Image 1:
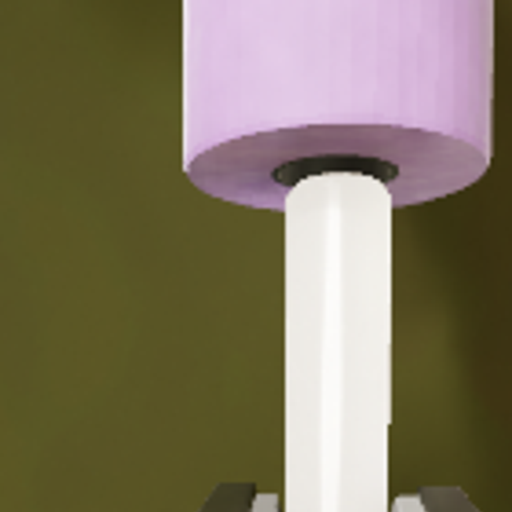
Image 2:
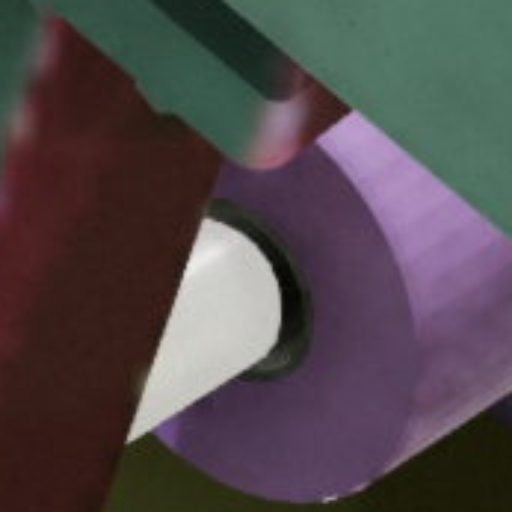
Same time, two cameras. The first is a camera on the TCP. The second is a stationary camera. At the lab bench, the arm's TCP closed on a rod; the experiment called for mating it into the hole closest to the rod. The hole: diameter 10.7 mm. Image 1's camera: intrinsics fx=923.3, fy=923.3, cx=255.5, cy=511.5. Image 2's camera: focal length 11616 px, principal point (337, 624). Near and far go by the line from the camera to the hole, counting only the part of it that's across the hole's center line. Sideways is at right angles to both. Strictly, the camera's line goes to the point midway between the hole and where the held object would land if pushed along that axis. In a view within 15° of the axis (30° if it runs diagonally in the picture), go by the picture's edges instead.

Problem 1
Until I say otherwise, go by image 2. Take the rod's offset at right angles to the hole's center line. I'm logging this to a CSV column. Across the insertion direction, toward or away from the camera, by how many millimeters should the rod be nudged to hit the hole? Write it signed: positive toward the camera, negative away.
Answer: -1.7

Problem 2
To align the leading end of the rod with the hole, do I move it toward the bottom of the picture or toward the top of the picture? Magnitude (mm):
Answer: Down, 0.5 mm

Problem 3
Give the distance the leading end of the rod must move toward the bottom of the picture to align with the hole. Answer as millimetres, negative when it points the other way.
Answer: 0.5

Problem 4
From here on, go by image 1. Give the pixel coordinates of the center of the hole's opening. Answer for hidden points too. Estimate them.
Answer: (334, 174)

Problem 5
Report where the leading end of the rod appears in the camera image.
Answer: (338, 185)

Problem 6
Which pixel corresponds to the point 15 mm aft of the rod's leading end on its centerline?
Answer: (337, 350)

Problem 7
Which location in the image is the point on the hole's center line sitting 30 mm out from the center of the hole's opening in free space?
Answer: (333, 493)

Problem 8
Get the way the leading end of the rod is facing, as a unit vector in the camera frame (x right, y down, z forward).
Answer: [0.00, -1.00, -0.07]

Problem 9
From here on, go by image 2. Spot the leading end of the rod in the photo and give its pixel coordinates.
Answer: (230, 283)

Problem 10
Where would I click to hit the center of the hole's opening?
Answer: (234, 290)

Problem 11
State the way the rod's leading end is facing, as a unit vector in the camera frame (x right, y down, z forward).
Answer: [0.62, -0.41, 0.67]

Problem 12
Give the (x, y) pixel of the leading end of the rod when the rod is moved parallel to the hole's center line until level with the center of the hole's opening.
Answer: (246, 273)

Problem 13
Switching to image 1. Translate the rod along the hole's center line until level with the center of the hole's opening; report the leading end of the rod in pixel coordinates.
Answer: (338, 169)
